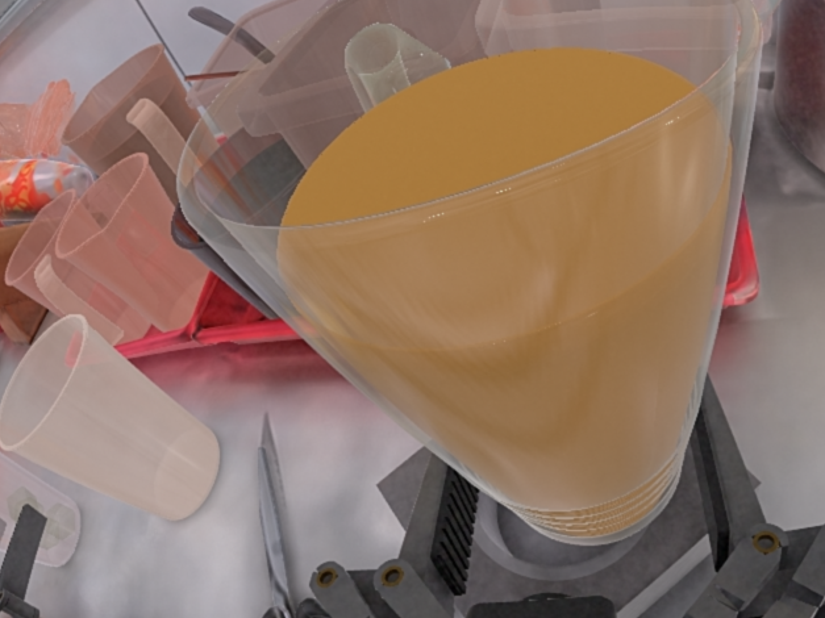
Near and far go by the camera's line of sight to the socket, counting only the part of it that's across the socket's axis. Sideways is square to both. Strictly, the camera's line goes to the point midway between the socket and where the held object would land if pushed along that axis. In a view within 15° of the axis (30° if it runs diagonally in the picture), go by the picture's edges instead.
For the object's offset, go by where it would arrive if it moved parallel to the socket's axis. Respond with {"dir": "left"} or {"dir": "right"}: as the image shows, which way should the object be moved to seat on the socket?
{"dir": "left"}

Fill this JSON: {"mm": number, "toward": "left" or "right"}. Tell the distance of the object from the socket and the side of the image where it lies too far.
{"mm": 14.5, "toward": "right"}
